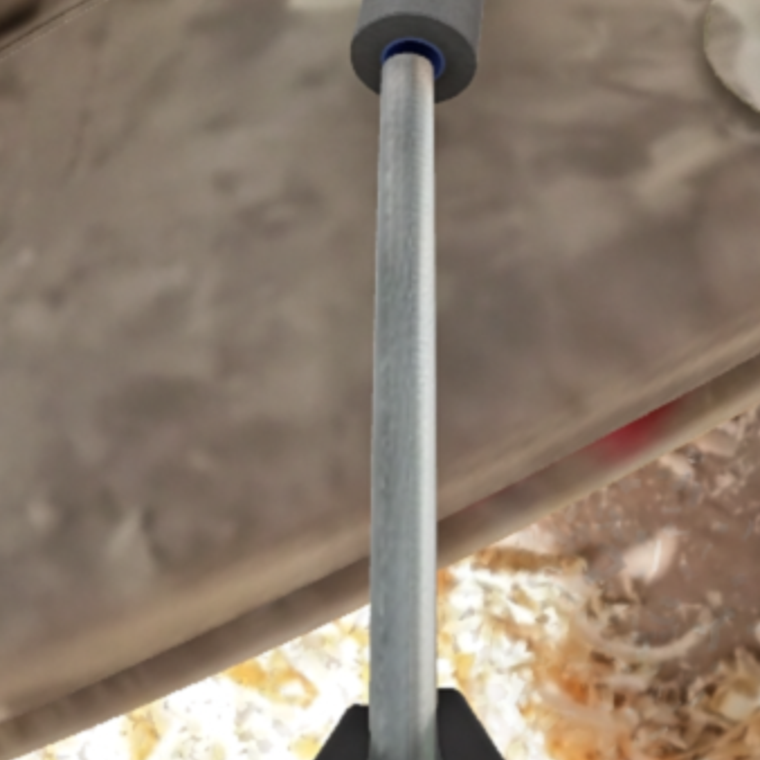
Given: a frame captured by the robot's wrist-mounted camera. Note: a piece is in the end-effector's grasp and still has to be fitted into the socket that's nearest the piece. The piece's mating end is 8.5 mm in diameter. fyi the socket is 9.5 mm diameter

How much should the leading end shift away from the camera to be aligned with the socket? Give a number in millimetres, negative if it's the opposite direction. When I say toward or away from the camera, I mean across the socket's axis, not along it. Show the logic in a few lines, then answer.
Leading end at (407, 67), socket at (412, 61)
Gap along the axis ≈ 1.7 mm
Pushed straight in, it lands at (408, 60)
Its miss has a component of 1.2 px towards the camera
Scale that way ≈ 4.3 px/mm
Offset = 1.2 / 4.3 = 0.3 mm
Answer: 0.3

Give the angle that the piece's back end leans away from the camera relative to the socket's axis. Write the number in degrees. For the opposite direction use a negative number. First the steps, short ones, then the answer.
If it were straight, the piece would be seen about 44° from end-on
It's seen about 47° from end-on
Its back end leans 47 - 44 = 3° away from the camera, so its leading end points towards the camera
Answer: 3

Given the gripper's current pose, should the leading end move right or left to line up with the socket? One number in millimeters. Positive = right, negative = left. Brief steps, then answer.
Leading end at (407, 67), socket at (412, 61)
Gap along the axis ≈ 1.7 mm
Pushed straight in, it lands at (408, 60)
Its miss has a component of 4.4 px left
Scale that way ≈ 6.07 px/mm
Offset = 4.4 / 6.07 = 0.7 mm
Answer: 0.7

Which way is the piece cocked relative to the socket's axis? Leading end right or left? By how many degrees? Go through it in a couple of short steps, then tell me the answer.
Leading end at (407, 67)
50 mm back along its center line: (403, 343)
If it were straight, that would be at (362, 332)
The difference has a component of 42.4 px right
At about 7.54 px/mm, that's 42.4 / 7.54 = 5.6 mm
Its back end leans asin(5.6 / 50) = 6° that way, so its leading end points left
Answer: 6 degrees left

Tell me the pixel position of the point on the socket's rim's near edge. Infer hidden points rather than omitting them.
(416, 41)

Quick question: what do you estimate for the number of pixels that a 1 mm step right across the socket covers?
6.1

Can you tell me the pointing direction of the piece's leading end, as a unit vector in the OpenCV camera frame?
[0.00, -0.93, 0.37]

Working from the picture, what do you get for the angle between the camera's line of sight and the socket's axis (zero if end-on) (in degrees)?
44

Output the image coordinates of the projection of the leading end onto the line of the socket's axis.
(411, 69)
